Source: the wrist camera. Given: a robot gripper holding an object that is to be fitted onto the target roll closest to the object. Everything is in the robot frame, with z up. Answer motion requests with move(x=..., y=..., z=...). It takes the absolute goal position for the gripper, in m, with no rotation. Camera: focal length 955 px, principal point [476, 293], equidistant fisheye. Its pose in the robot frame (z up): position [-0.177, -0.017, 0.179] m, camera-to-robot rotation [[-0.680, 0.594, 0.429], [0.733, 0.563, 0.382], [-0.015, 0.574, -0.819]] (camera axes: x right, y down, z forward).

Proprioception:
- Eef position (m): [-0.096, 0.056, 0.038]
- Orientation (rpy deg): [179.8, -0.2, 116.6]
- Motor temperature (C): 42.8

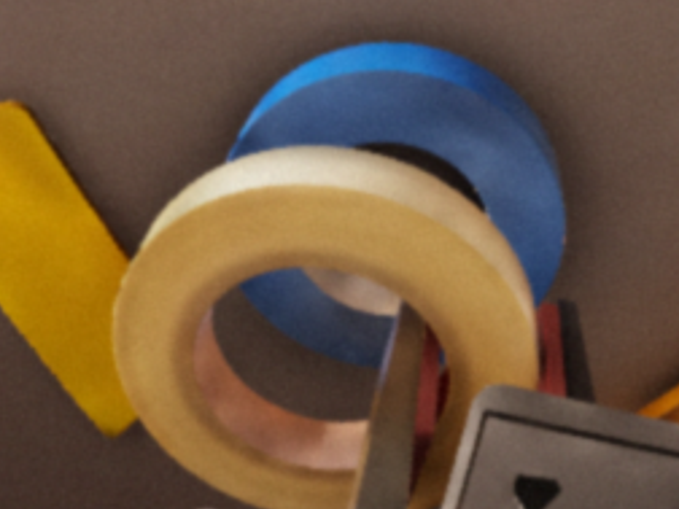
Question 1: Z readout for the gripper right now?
0.038 m
